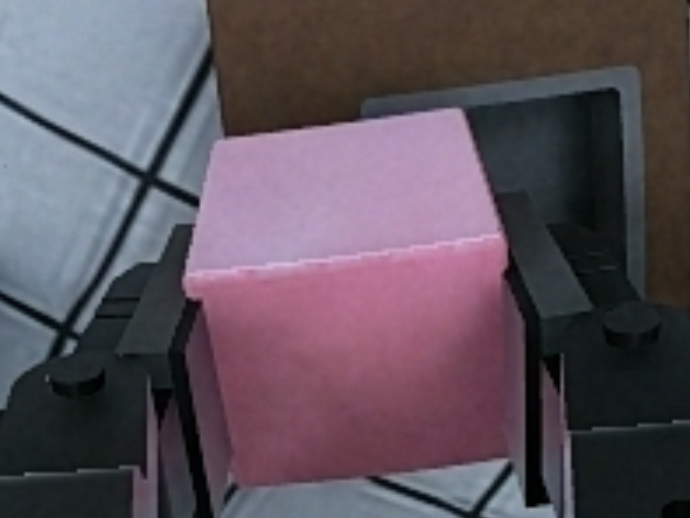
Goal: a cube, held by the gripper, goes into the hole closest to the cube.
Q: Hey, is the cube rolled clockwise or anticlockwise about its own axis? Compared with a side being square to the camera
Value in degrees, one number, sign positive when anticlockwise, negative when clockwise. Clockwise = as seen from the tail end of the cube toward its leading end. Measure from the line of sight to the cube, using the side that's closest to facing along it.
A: +4
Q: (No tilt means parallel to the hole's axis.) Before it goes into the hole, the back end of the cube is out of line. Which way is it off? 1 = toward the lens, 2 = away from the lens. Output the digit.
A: 2
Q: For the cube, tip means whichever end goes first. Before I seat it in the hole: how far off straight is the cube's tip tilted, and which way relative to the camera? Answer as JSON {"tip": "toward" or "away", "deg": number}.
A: {"tip": "toward", "deg": 11}
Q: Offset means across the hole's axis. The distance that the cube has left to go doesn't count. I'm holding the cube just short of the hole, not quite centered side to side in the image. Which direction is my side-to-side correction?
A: Rightward.
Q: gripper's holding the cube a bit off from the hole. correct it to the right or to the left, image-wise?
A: to the right
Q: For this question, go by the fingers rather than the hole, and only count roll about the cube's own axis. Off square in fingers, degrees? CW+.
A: -2°
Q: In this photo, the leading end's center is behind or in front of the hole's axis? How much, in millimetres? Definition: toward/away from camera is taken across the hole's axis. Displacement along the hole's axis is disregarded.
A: 6.2 mm in front
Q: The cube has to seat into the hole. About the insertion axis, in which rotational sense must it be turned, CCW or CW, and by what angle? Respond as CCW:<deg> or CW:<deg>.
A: CW:2
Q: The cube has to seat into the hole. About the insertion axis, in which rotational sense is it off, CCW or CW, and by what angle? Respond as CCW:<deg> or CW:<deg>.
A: CCW:2
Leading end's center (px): [352, 225]
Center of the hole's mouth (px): [511, 213]
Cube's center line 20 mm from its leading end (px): [357, 312]
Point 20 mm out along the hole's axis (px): [536, 266]
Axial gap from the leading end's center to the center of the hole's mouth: 6.1 mm
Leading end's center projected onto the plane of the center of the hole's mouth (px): [352, 210]
